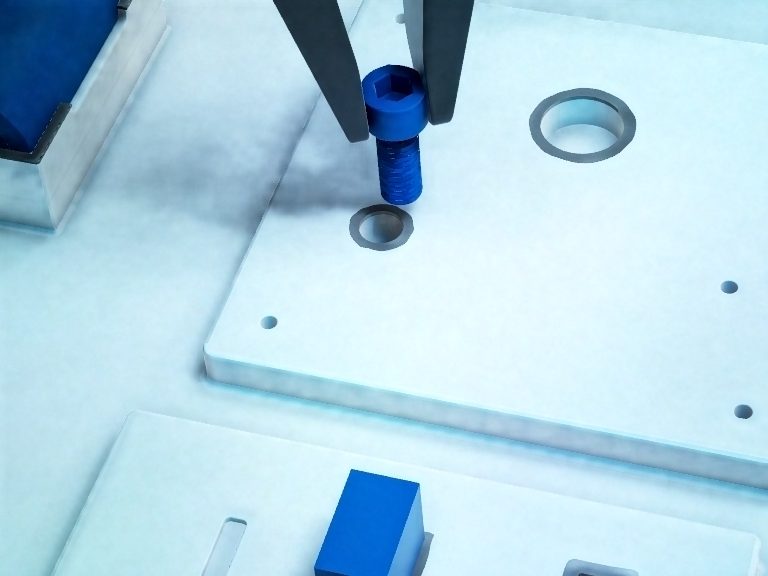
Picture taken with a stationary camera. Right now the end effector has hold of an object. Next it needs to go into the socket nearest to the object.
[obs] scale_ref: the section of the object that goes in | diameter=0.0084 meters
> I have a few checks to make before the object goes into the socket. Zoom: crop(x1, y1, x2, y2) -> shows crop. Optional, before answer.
crop(260, 60, 520, 320)
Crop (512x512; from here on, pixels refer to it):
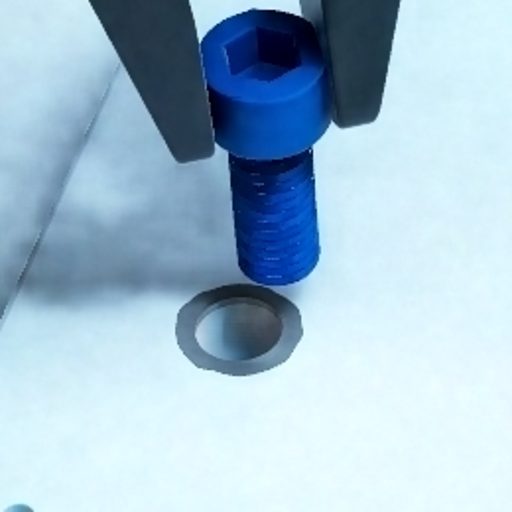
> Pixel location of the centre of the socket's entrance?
(238, 329)
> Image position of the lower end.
(279, 259)
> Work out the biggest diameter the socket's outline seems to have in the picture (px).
88
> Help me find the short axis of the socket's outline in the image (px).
62
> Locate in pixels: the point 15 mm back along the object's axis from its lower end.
(270, 155)
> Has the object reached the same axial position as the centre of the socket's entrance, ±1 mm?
No
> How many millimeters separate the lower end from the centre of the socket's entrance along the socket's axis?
5.3 mm
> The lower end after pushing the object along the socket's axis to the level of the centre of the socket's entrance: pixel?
(282, 296)
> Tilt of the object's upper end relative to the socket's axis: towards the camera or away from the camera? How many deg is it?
2.6 deg towards
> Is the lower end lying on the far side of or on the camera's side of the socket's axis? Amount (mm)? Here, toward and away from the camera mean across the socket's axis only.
4.0 mm to the far side
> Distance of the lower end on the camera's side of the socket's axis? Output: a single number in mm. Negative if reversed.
-4.0
